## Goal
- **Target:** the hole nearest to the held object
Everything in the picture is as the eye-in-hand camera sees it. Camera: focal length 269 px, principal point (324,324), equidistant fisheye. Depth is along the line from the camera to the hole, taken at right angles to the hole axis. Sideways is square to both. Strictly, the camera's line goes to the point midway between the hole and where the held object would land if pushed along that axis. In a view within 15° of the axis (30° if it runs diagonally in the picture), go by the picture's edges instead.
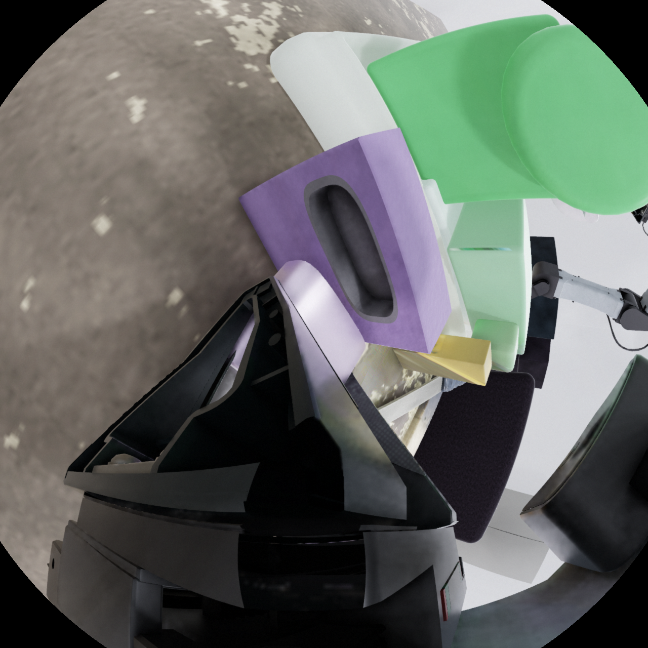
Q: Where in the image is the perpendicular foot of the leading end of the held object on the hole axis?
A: (339,269)
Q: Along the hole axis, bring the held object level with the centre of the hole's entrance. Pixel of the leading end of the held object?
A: (342,295)
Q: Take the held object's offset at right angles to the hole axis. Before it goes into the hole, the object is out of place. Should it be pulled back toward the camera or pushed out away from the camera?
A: Pulled back
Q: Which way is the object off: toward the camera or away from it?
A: Away from the camera, 21.5 mm.
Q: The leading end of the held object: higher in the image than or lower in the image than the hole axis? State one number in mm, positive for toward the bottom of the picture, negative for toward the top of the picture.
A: 7.8
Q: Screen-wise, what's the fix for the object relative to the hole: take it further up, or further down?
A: Take it further up on the screen.
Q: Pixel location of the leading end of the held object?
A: (330,307)
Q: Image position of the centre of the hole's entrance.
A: (352,257)
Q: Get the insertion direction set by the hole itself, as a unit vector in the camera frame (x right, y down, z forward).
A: [0.60, -0.64, 0.49]
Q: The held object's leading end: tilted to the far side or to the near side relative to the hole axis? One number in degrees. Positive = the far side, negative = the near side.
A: -4
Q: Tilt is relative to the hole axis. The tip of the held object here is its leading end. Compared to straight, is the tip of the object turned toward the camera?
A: Yes
